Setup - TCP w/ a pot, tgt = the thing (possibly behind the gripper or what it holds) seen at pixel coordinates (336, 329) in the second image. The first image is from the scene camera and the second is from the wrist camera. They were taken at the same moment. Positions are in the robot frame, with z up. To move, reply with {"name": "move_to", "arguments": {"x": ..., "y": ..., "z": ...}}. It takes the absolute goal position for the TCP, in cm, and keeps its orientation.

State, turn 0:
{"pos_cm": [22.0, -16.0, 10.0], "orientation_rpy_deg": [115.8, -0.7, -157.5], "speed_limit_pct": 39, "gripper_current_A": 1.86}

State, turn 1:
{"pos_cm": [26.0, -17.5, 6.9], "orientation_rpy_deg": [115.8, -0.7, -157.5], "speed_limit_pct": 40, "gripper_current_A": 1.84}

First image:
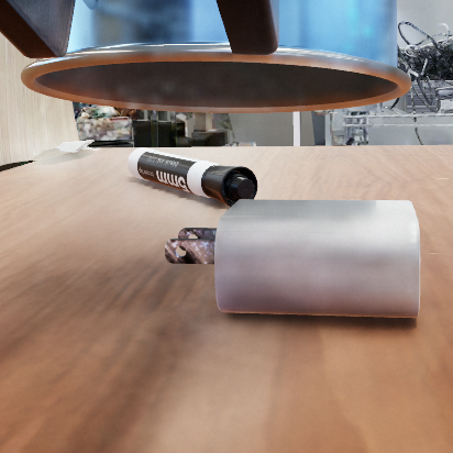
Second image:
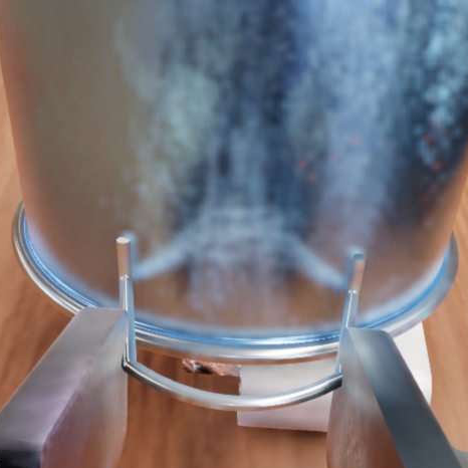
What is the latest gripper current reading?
1.84 A
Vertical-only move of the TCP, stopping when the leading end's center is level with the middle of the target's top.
{"name": "move_to", "arguments": {"x": 26.0, "y": -17.5, "z": 4.0}}
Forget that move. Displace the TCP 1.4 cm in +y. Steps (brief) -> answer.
Now at [26.0, -17.5, 6.9]
Move by [0.0, 1.4, 0.0]
x: 26.0 + 0.0 = 26.0
y: -17.5 + 1.4 = -16.1
z: 6.9 + 0.0 = 6.9
Answer: {"name": "move_to", "arguments": {"x": 26.0, "y": -16.1, "z": 6.9}}
